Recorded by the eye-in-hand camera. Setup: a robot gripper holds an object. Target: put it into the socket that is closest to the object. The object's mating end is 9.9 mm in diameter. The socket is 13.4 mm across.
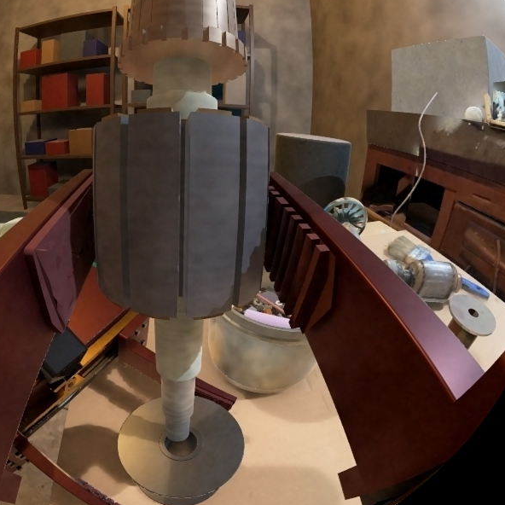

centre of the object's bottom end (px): x=177, y=433
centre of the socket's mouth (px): x=181, y=442
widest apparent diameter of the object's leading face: 23 px
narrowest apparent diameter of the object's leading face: 17 px
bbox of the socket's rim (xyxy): [164, 429, 197, 455]
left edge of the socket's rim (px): x=164, y=441
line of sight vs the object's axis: 32°
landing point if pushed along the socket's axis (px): x=177, y=435
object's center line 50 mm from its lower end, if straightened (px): x=178, y=380
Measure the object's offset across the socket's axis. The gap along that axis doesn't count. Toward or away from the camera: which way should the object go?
Toward the camera
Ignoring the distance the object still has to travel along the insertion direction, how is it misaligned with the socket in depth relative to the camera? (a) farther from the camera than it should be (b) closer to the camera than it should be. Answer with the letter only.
a
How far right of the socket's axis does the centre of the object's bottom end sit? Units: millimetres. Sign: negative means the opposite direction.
-1.7
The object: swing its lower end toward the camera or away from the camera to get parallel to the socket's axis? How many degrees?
away, 12°
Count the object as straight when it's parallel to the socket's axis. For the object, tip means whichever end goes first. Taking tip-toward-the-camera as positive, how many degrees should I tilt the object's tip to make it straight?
-12 degrees
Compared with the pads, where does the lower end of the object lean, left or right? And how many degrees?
0°
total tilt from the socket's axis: 12°
